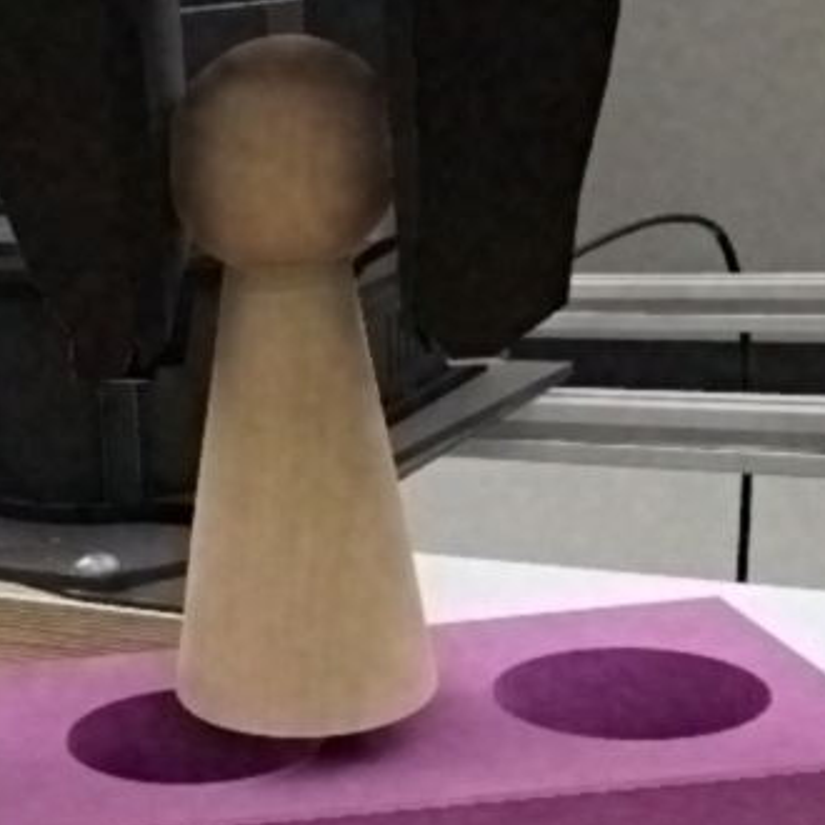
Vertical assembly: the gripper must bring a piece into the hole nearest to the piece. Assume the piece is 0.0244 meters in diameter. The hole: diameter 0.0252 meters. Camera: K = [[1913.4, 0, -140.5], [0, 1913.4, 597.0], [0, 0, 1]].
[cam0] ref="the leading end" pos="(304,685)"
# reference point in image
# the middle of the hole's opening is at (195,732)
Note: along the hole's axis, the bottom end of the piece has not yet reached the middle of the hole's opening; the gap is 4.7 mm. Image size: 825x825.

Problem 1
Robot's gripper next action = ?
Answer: Tilt the piece's tail end 3° farther from the camera, pivoting on its leading end. Move the piece 10.7 mm left and 0.5 mm farther from the camera. Then slide it straight in.

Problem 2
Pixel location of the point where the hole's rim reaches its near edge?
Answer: (194,784)

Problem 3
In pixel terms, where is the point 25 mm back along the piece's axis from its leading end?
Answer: (294,434)

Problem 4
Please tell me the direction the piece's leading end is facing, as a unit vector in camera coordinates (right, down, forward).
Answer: [0.12, 0.93, 0.34]

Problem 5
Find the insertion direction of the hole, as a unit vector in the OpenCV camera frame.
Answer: [0.11, 0.95, 0.29]

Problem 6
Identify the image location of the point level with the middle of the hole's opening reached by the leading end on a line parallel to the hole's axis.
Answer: (306,730)

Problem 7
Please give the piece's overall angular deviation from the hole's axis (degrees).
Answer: 3
